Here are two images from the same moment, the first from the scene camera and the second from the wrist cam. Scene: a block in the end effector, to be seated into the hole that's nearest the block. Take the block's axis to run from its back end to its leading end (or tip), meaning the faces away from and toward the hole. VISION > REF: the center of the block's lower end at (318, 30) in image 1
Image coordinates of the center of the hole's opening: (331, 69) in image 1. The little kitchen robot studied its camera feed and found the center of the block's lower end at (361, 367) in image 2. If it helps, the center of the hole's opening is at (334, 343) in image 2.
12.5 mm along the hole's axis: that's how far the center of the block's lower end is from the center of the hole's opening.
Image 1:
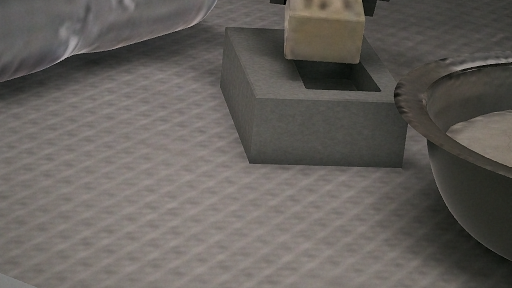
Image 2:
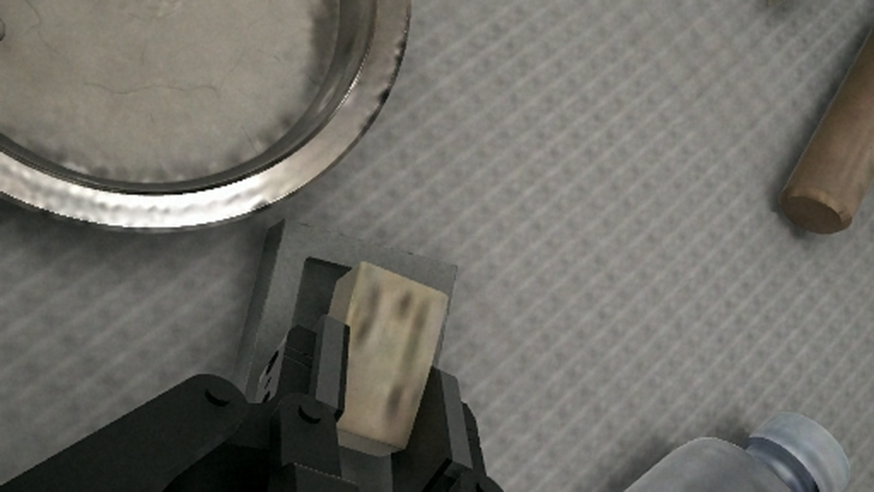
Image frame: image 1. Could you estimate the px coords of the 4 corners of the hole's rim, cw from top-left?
(284, 48), (355, 51), (382, 92), (306, 89)
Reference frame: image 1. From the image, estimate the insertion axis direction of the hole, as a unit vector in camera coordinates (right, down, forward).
[-0.09, 0.93, 0.36]
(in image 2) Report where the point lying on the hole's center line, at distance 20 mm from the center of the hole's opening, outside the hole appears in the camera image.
(355, 343)
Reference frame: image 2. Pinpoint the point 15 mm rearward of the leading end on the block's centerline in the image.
(383, 356)
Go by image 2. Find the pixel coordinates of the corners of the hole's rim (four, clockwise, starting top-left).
(306, 255), (395, 278), (363, 430), (269, 412)
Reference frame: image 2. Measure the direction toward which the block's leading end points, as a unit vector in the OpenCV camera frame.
[-0.45, 0.31, 0.84]
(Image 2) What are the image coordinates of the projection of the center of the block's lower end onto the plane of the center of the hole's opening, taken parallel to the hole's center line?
(347, 366)
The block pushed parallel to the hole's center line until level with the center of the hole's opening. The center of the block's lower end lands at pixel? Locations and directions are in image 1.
(315, 64)
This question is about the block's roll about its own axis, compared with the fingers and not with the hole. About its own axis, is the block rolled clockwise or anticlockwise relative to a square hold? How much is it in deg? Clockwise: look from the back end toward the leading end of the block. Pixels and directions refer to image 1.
anticlockwise, 5.7°
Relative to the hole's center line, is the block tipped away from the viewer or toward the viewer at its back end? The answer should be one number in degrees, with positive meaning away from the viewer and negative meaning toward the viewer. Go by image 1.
-13.4
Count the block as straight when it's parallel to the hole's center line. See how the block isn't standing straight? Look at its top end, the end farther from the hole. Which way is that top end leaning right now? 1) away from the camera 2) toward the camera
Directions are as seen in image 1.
2
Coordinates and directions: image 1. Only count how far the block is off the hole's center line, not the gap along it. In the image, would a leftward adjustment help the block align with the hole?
No
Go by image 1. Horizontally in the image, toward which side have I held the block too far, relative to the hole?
The left.
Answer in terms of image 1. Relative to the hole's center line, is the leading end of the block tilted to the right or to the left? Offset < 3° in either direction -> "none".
none
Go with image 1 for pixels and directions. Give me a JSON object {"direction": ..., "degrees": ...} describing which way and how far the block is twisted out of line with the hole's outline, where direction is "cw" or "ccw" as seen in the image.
{"direction": "cw", "degrees": 6.7}
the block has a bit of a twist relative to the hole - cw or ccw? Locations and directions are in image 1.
cw
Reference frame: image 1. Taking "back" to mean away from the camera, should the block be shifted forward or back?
forward
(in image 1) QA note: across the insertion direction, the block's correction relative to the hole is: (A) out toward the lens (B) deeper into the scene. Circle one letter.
A
